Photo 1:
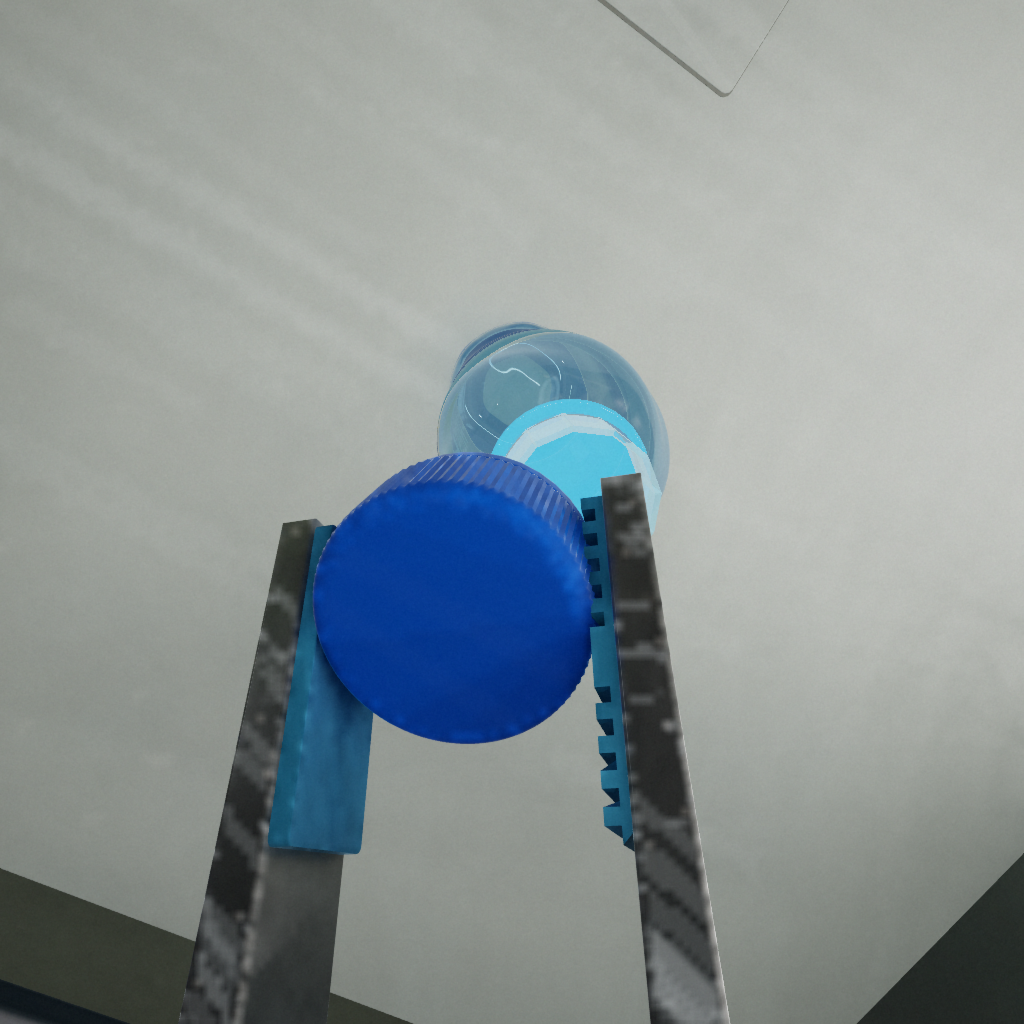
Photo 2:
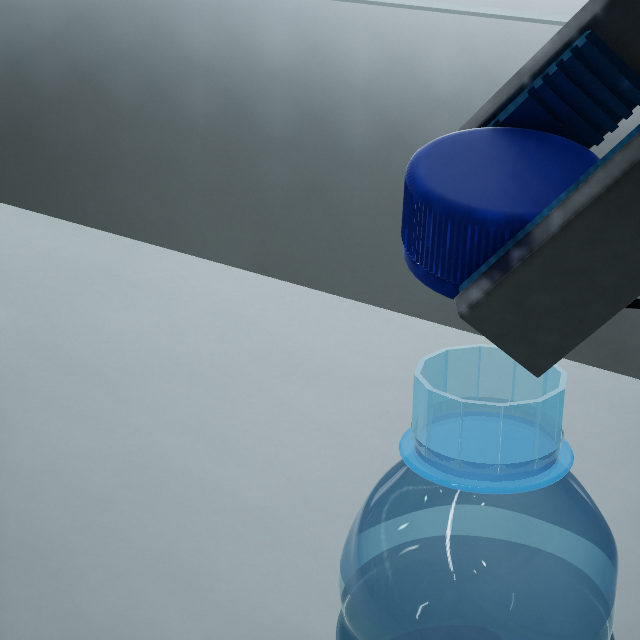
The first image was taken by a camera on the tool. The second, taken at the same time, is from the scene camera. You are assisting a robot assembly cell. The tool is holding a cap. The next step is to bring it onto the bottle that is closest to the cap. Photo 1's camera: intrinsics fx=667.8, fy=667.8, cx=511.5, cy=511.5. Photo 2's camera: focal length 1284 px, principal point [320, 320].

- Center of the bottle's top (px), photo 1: [581, 505]
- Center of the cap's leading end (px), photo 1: [476, 568]
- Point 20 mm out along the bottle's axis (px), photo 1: [598, 534]
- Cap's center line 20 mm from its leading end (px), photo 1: [447, 624]
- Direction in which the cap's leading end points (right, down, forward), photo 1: [0.16, -0.31, 0.94]
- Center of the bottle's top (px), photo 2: [490, 373]
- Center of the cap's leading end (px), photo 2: [501, 257]
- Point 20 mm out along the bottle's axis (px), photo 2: [495, 292]
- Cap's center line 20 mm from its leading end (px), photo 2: [509, 170]
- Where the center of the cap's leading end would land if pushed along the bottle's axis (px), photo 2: [491, 416]
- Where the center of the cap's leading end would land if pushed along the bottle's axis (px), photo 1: [474, 506]
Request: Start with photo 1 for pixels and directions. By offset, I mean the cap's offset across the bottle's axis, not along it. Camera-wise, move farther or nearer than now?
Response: Farther
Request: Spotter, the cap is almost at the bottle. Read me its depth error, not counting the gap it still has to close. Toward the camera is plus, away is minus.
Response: +6.8 mm
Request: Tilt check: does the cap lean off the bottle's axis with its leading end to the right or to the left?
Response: Right
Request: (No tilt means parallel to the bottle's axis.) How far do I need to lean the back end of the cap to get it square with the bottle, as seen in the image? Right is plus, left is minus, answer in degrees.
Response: 12.3°
